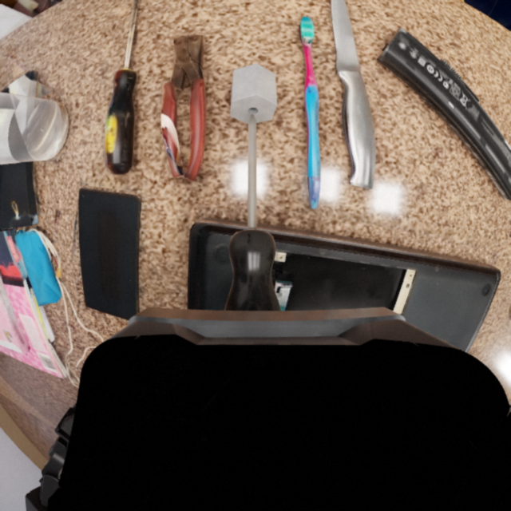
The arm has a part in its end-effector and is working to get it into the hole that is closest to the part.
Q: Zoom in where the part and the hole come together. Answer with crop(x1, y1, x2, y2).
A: crop(190, 80, 290, 180)
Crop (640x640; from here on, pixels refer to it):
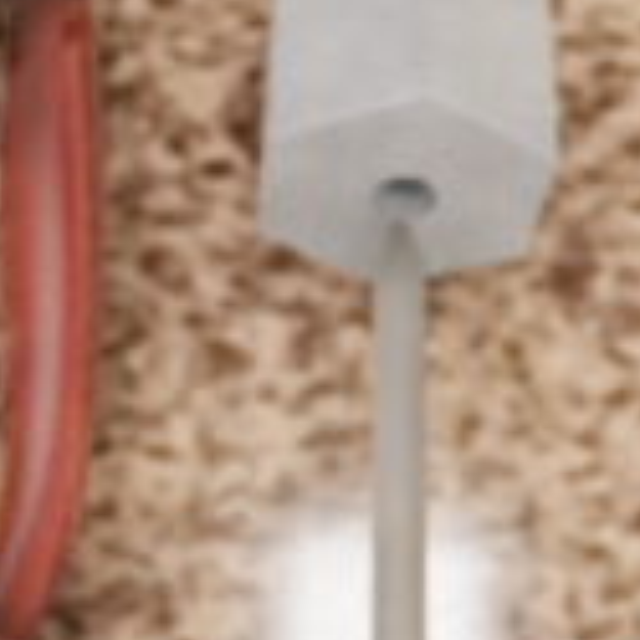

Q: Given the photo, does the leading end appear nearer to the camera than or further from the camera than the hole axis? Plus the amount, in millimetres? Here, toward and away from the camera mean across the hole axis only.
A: 3 mm further

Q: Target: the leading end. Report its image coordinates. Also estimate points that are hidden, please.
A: (399, 223)

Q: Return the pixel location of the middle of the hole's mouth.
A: (403, 198)

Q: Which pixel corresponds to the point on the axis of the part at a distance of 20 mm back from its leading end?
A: (399, 386)

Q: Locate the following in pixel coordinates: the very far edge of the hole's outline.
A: (403, 218)

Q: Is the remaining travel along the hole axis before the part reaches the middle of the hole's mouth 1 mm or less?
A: yes

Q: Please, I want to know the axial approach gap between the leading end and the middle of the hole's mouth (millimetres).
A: 1

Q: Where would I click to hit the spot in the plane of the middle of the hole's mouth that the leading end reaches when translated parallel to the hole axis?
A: (399, 218)
